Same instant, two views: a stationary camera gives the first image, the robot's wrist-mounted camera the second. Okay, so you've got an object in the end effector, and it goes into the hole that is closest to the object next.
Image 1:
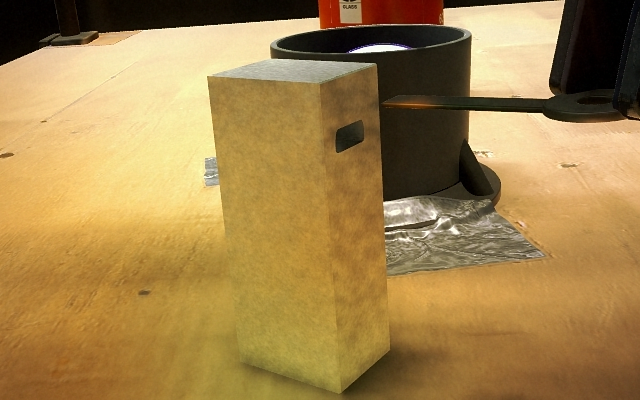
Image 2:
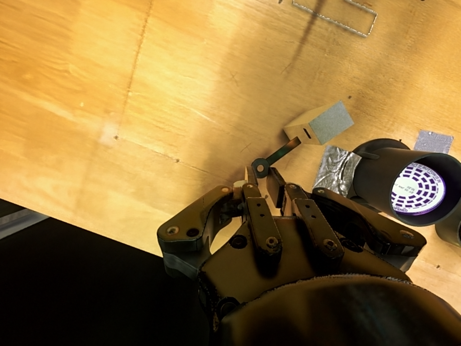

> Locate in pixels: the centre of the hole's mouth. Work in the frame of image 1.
(349, 136)
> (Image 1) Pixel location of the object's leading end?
(388, 100)
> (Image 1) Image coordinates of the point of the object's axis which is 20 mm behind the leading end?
(472, 102)
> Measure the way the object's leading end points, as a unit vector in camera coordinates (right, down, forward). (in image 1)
[-0.82, -0.08, 0.56]
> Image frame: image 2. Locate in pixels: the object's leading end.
(299, 139)
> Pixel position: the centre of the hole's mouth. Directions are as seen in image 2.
(307, 133)
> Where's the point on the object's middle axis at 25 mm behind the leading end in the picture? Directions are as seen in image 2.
(277, 155)
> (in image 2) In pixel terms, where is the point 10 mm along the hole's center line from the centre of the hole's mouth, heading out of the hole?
(298, 139)
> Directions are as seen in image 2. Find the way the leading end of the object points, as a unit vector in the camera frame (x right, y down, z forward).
[0.80, -0.60, -0.07]
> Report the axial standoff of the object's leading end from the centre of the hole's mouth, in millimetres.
12
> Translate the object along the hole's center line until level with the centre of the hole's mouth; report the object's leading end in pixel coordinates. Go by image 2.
(310, 131)
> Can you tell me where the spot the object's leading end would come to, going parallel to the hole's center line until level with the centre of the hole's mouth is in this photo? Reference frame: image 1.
(343, 97)
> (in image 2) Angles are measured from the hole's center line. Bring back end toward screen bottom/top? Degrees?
Toward screen top, 1.9°
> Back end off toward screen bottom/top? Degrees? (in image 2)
Toward screen bottom, 1.9°
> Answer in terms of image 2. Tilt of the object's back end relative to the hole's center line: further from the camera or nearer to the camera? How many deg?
2.3 deg nearer
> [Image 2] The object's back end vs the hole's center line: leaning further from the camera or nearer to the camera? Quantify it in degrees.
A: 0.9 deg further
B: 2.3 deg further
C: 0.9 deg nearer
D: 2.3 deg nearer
D
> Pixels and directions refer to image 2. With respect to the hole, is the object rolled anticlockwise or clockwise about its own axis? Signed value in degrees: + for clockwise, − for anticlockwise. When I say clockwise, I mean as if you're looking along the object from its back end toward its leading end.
-1.6
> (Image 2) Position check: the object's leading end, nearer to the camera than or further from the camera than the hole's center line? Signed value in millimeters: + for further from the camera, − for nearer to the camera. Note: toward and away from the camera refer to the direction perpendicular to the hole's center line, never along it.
-10
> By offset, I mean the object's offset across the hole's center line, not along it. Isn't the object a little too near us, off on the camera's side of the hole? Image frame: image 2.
Yes
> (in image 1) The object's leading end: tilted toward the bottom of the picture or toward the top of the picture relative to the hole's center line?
Down
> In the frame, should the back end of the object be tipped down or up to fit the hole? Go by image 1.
down
